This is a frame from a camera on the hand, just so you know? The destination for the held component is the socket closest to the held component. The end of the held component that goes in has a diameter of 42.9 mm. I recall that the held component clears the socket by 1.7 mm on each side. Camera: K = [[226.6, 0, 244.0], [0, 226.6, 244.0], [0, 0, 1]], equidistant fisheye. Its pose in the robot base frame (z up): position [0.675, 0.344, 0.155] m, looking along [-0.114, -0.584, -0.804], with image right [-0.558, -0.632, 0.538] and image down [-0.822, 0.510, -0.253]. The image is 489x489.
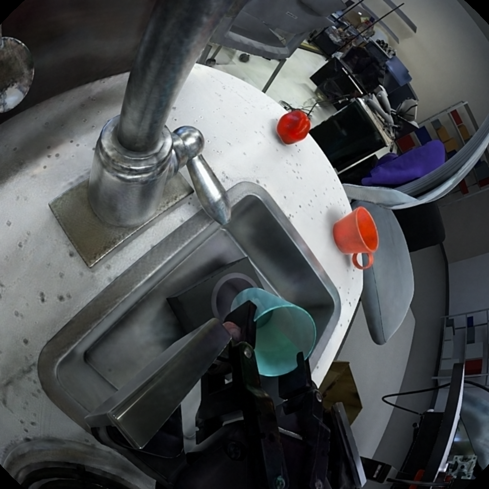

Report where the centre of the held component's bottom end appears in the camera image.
x=252, y=309
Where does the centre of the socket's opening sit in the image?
x=238, y=302
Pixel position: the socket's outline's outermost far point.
x=258, y=301
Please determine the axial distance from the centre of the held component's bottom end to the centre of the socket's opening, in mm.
19 mm
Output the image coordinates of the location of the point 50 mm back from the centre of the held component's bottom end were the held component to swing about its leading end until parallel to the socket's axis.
x=294, y=306
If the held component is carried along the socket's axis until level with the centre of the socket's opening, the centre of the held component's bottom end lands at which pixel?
x=240, y=309
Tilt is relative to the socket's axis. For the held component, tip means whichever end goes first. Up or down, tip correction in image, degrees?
Down 18°
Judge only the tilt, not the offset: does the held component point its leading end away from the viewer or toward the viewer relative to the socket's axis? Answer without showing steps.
away
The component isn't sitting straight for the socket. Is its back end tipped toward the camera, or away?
Toward
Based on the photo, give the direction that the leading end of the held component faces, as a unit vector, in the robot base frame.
[0.06, -0.44, -0.90]
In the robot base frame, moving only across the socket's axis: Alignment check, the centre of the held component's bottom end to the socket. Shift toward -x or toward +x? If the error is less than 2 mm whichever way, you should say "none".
+x
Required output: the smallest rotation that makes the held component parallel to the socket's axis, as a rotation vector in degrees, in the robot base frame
[26, 3, 0]
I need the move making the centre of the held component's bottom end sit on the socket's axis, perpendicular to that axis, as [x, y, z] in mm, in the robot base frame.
[6.6, -2.4, 0.0]
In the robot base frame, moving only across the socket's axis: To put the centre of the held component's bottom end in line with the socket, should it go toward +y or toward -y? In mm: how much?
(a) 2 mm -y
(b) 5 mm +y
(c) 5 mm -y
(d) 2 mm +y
a
